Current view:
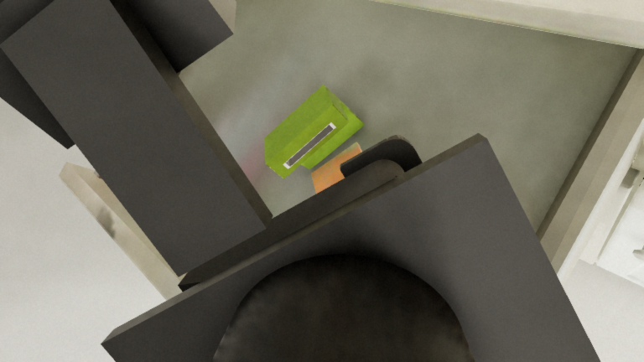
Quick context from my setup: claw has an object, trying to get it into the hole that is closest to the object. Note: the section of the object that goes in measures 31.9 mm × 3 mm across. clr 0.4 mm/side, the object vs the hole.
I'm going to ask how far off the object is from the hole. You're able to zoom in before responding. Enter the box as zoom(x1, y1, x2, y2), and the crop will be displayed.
zoom(240, 80, 420, 260)
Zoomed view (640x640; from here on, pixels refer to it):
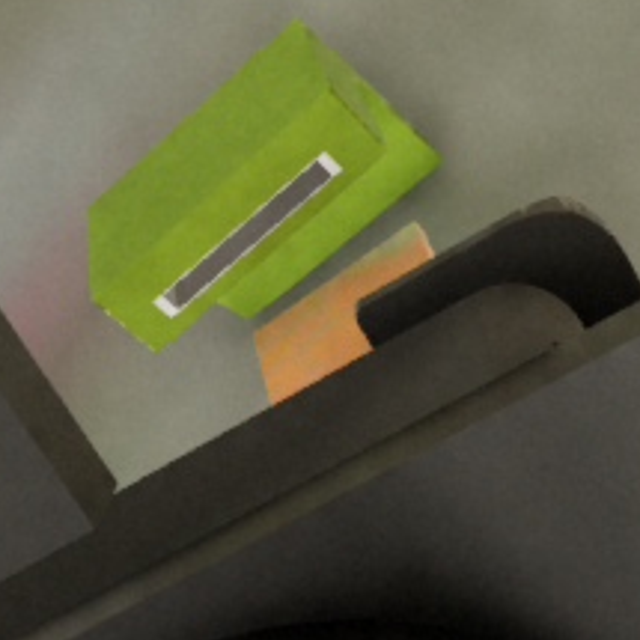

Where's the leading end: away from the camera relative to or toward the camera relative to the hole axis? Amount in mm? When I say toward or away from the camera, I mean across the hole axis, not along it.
11.0 mm away

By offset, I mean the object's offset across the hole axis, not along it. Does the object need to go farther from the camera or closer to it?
Closer to the camera, by 11.0 mm.

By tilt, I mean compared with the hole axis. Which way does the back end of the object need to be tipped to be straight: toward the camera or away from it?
The back end needs to be tipped toward the camera.

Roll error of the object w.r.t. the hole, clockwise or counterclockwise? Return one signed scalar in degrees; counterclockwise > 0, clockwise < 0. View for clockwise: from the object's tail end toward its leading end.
-3

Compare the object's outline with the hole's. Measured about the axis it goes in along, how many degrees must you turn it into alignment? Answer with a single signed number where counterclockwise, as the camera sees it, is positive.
+3 degrees
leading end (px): [336, 283]
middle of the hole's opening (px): [245, 236]
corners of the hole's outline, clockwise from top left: [161, 295], [316, 159], [332, 175], [178, 310]
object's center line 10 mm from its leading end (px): [350, 324]
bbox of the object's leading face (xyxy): [252, 219, 423, 344]
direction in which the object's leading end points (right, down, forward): [-0.19, -0.66, 0.73]
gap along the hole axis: 3.3 mm
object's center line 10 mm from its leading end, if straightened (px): [348, 315]
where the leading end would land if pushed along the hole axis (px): [332, 273]
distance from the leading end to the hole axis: 15.7 mm
